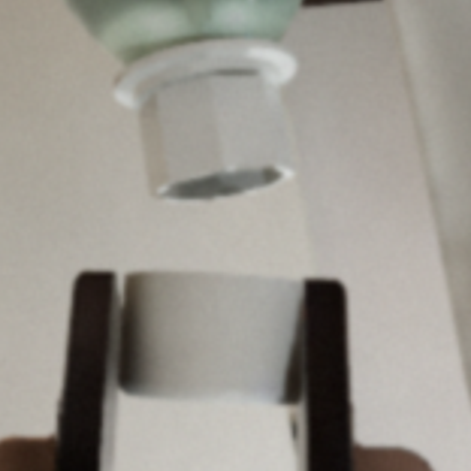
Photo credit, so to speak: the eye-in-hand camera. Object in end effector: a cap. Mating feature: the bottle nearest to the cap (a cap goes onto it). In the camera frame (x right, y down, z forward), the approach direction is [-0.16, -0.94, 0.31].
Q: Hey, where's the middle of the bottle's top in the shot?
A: (223, 185)
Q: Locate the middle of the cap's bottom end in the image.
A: (217, 282)
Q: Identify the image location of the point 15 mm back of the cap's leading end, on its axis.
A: (212, 375)
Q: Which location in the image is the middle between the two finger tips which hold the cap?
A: (215, 302)
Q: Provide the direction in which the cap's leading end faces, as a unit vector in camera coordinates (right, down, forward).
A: [0.04, -0.94, 0.33]
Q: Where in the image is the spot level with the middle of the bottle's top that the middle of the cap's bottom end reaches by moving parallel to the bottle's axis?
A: (202, 186)
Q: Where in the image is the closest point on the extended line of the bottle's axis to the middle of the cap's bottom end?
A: (239, 280)
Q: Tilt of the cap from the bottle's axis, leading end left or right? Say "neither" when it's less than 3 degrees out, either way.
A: Right
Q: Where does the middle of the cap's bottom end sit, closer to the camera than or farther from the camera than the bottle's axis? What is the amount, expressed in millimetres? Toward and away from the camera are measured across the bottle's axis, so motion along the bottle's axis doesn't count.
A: Hard to tell from this view: somewhere between 11.0 mm closer and 0.0 mm. A closer look or another angle would help.
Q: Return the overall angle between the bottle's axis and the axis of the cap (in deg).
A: 12 degrees
